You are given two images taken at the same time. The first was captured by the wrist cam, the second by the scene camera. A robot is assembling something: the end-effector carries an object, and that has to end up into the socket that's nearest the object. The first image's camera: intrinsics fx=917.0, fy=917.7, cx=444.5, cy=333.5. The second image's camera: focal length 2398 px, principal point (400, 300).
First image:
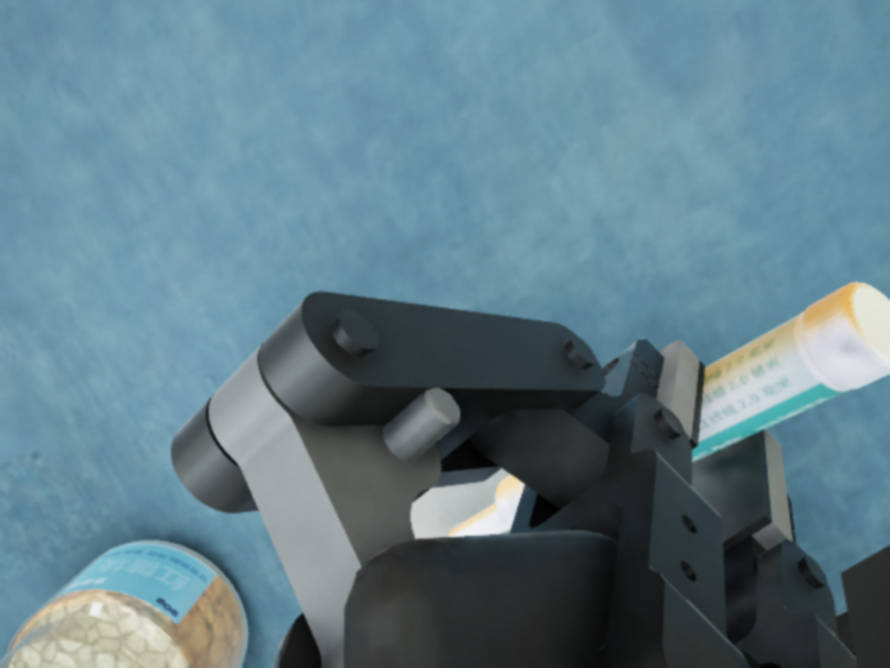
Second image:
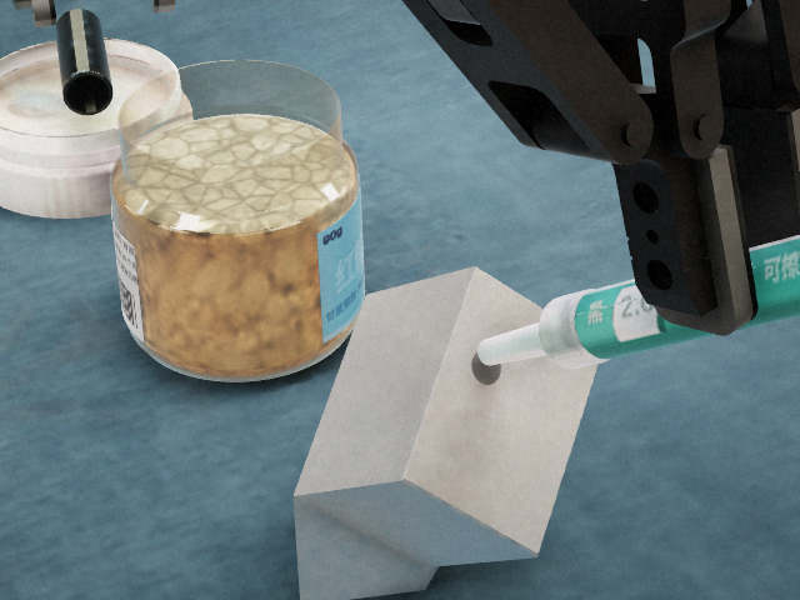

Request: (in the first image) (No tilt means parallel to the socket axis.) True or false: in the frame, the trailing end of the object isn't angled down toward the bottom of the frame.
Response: False
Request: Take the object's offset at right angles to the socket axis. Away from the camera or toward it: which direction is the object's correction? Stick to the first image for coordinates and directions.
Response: Away from the camera.
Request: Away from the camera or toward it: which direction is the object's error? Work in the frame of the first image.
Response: Toward the camera.
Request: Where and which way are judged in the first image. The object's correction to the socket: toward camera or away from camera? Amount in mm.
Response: Away from camera, 3.2 mm.
